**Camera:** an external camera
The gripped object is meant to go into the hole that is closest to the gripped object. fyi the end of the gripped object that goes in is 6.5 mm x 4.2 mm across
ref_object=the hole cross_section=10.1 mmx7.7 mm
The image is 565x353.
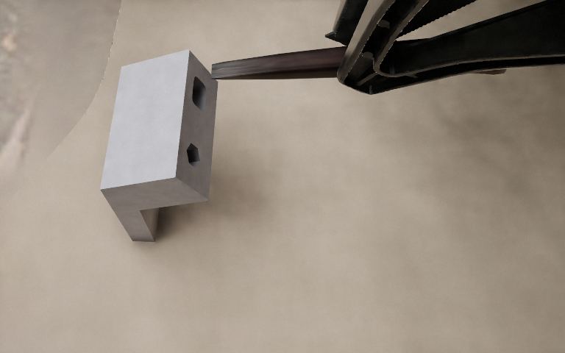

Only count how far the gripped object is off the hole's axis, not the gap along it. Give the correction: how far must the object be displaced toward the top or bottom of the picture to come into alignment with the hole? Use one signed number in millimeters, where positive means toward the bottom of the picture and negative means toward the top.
+5.9 mm
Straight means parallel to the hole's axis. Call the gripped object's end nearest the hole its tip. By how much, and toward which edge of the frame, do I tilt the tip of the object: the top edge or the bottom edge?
9° toward the bottom edge
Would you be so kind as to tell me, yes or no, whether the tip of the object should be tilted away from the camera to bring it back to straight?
Yes
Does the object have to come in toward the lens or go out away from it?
in
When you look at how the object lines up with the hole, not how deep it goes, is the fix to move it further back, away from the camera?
No
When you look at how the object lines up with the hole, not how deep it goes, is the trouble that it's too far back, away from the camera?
Yes
